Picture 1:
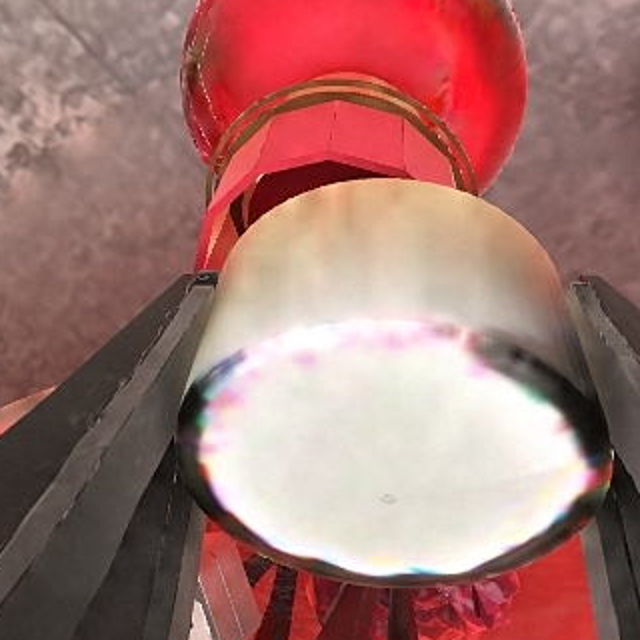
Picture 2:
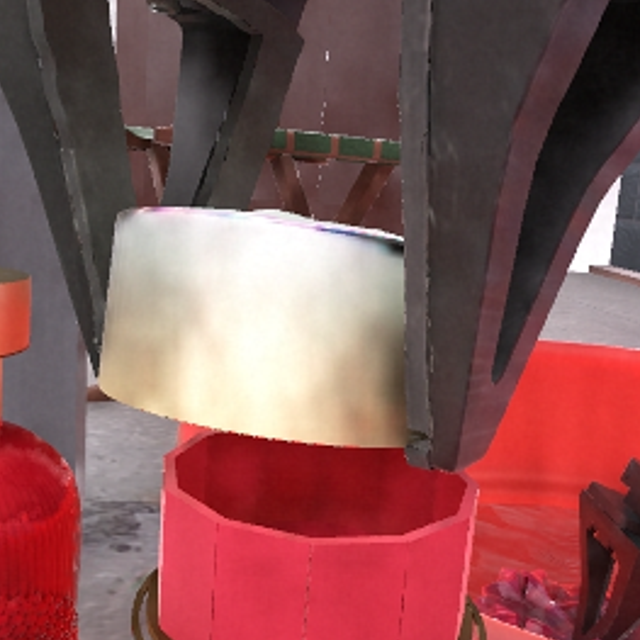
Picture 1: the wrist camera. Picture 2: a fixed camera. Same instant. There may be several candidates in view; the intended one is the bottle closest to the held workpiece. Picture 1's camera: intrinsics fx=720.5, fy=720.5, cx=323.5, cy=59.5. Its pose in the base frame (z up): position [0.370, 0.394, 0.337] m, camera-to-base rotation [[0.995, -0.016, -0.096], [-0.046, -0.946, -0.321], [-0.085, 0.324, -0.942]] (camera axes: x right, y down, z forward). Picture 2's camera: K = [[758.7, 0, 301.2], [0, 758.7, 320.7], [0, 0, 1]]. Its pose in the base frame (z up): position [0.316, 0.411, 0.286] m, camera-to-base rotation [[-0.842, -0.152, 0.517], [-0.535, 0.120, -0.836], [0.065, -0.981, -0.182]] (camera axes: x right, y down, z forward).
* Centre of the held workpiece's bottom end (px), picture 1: [387, 311]
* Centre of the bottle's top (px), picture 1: [331, 279]
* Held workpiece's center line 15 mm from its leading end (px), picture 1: [387, 413]
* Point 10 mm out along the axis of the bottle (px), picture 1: [326, 326]
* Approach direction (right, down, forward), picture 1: [0.09, -0.32, 0.94]
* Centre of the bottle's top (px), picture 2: [319, 469]
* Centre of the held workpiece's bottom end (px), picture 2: [273, 407]
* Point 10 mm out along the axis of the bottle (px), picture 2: [325, 393]
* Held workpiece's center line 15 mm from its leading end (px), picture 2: [291, 295]
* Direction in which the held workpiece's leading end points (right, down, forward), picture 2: [-0.15, 0.99, 0.04]
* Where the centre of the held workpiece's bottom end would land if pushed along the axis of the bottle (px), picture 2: [271, 453]
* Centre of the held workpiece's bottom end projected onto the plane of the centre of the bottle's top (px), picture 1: [387, 282]
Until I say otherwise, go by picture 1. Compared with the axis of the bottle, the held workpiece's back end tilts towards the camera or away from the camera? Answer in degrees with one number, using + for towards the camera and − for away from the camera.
-9
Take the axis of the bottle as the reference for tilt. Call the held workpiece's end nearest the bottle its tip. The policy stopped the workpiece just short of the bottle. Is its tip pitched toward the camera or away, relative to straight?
Its tip is pitched toward the camera.
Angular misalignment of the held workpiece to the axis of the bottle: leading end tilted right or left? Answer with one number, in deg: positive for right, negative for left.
-1
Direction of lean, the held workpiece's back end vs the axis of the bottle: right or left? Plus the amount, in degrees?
1 deg right
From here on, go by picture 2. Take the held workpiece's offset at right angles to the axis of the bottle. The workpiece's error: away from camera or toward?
Away from the camera.
